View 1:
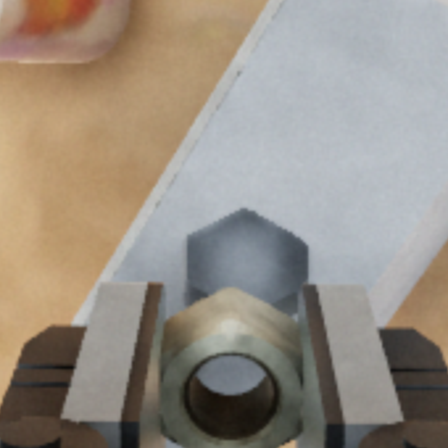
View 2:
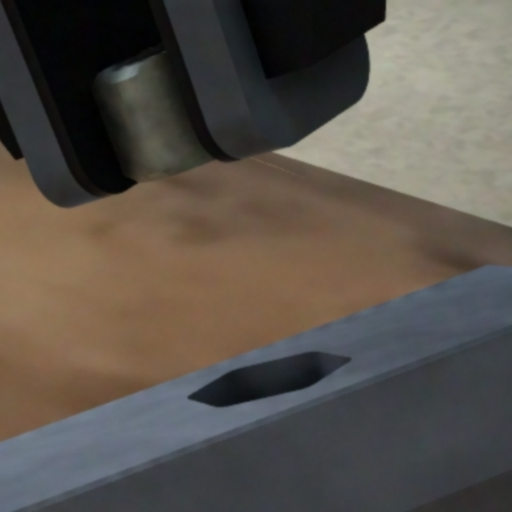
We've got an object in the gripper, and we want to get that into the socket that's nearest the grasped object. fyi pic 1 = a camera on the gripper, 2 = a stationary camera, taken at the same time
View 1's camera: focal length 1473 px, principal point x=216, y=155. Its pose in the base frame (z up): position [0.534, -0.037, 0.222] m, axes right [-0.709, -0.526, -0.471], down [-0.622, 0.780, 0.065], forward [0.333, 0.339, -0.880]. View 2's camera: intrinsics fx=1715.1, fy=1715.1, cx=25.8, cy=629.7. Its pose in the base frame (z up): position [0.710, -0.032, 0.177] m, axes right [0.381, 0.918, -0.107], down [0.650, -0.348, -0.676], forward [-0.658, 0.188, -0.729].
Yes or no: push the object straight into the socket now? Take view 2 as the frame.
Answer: No. Swing the object's rear end 6° to the right, pivoting on its leading end. Move the object 1 mm to the right and 1 mm further from the camera. Then slide it straight in.
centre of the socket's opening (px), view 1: x=244, y=274
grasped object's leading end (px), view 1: x=230, y=356
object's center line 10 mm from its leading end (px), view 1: x=231, y=395
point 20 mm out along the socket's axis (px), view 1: x=233, y=350
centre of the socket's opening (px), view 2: x=268, y=378
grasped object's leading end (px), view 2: x=204, y=153
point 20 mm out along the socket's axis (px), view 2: x=223, y=191
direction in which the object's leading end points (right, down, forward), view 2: [0.38, 0.86, 0.34]
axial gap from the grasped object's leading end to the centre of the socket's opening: 24 mm
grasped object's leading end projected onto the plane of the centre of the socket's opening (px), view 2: x=260, y=383
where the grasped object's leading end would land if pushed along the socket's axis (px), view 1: x=243, y=262
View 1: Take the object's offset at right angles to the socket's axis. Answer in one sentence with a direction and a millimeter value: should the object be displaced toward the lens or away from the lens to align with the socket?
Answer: It should be displaced 2 mm away from the lens.
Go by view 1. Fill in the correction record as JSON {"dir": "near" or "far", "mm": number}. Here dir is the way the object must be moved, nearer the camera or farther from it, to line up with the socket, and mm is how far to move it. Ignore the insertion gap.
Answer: {"dir": "far", "mm": 2}
